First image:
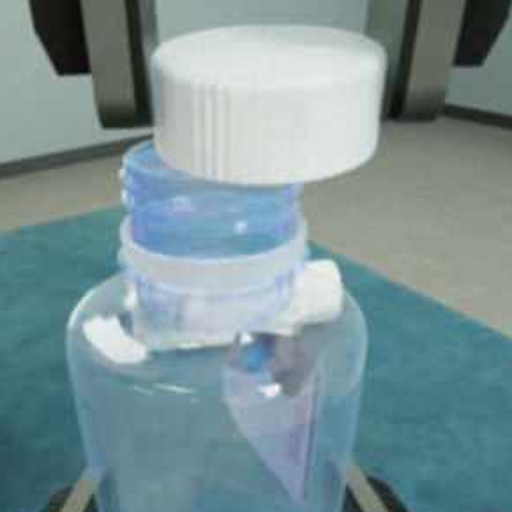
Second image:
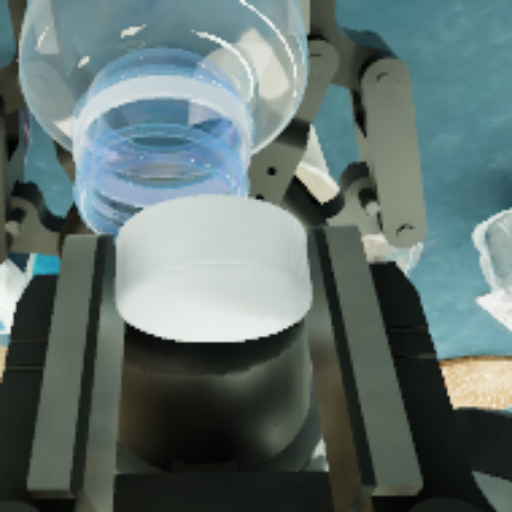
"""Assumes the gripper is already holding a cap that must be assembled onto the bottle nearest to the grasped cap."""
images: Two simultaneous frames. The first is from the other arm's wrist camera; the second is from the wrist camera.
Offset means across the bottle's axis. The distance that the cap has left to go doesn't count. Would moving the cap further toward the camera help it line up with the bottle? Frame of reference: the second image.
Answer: Yes

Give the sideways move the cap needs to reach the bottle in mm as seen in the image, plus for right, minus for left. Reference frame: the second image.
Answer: -8.1 mm

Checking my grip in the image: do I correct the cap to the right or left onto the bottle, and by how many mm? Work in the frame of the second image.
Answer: Left, 8.1 mm

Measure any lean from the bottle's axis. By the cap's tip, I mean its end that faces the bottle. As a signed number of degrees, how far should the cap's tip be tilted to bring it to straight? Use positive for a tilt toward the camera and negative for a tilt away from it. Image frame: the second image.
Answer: -5°
